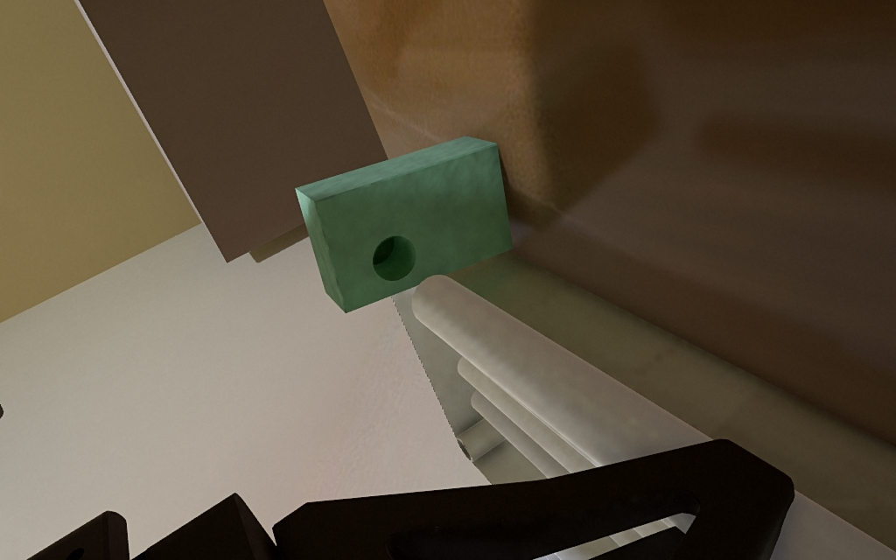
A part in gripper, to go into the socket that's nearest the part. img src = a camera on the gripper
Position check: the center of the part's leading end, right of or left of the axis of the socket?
Left
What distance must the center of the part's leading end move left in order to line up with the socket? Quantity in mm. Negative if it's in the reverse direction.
-5
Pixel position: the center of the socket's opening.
[394, 258]
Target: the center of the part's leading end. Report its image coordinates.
[435, 300]
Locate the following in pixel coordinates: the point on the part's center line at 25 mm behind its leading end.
[473, 326]
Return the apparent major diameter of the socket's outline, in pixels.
47
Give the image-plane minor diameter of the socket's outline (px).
41
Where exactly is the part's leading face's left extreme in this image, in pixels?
[411, 304]
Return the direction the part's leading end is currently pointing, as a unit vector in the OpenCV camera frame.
[-0.46, -0.29, 0.84]
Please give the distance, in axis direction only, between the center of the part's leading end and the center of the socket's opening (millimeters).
47
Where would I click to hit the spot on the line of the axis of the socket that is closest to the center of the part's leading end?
[450, 297]
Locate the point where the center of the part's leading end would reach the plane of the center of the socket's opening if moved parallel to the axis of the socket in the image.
[381, 260]
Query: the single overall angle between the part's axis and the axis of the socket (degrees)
1
